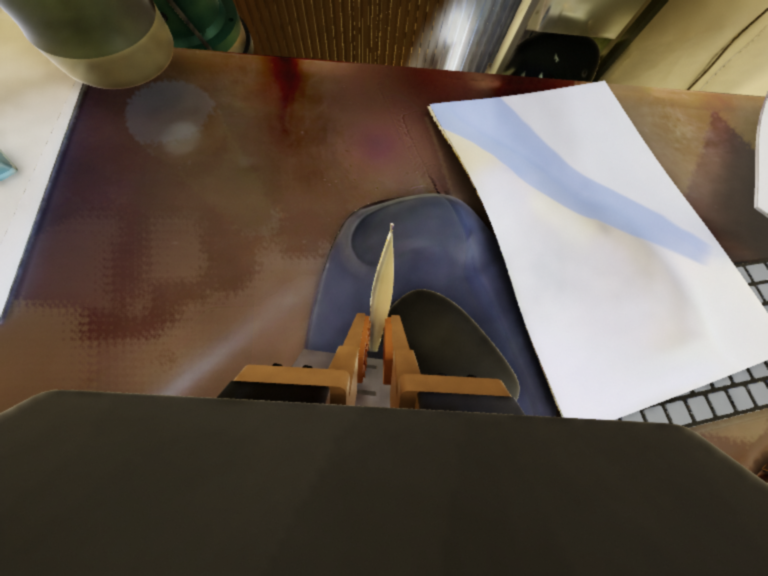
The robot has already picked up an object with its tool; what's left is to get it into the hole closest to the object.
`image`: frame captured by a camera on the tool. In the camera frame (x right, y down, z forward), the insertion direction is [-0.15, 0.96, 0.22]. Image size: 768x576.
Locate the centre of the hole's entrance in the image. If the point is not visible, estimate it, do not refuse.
(369, 366)
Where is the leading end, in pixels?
(373, 350)
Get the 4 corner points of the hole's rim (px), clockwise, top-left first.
(361, 363), (377, 365), (377, 369), (361, 367)
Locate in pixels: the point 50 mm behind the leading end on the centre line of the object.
(385, 266)
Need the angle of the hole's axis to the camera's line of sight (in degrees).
59°
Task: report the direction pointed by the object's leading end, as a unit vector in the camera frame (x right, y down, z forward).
[-0.13, 0.86, 0.49]
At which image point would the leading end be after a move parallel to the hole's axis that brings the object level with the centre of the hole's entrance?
(371, 366)
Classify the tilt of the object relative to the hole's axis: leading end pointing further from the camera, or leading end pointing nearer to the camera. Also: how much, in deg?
Further, 17°
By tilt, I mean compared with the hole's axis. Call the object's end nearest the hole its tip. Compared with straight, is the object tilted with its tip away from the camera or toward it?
It's tilted with its tip away from the camera.
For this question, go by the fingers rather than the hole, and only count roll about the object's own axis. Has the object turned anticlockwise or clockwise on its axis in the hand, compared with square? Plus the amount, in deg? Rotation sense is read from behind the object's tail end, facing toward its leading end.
Hard to tell from this view: somewhere between 18° clockwise and 14° anticlockwise. A closer look or another angle would help.
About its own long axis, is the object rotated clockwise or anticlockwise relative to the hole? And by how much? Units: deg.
Unclear from this view: probably between 19° clockwise and 13° anticlockwise. I'd look again from closer, or from another side.
